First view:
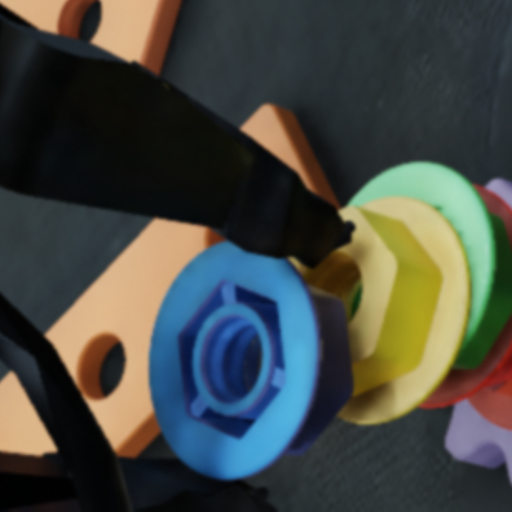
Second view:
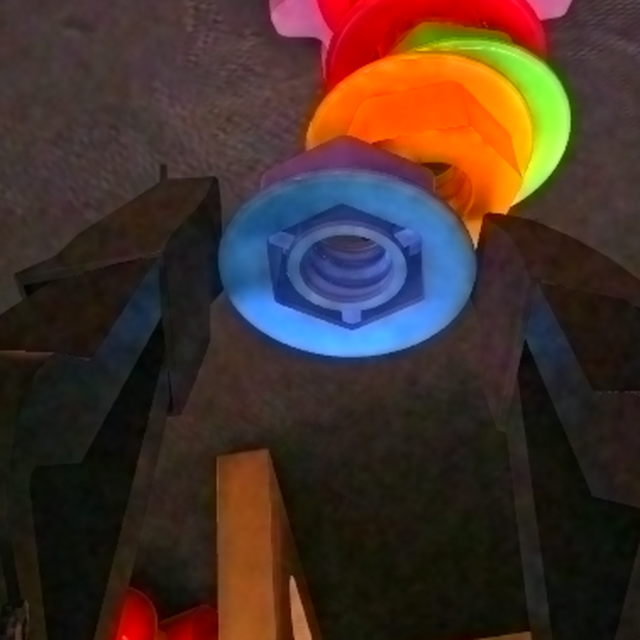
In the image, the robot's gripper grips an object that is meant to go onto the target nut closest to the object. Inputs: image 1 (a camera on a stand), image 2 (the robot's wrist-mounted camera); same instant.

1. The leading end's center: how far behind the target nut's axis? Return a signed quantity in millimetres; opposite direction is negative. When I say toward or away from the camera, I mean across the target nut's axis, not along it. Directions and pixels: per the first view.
1.9
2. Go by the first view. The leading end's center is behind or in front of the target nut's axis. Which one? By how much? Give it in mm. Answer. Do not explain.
behind, 1.9 mm
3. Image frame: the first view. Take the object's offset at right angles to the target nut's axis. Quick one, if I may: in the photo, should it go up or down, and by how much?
Up, 11.4 mm
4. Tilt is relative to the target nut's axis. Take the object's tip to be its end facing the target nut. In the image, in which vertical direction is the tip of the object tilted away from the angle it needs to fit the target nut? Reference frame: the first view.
Up
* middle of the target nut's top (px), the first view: (328, 294)
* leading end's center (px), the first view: (291, 364)
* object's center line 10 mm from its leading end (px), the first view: (242, 359)
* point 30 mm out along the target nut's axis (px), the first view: (183, 251)
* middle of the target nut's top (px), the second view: (430, 199)
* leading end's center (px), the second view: (350, 209)
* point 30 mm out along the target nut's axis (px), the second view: (460, 352)
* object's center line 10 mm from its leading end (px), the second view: (347, 258)
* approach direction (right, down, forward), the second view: [-0.09, -0.65, 0.75]
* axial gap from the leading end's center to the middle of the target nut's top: 1.5 mm
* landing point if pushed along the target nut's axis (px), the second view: (349, 202)
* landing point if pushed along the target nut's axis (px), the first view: (298, 366)
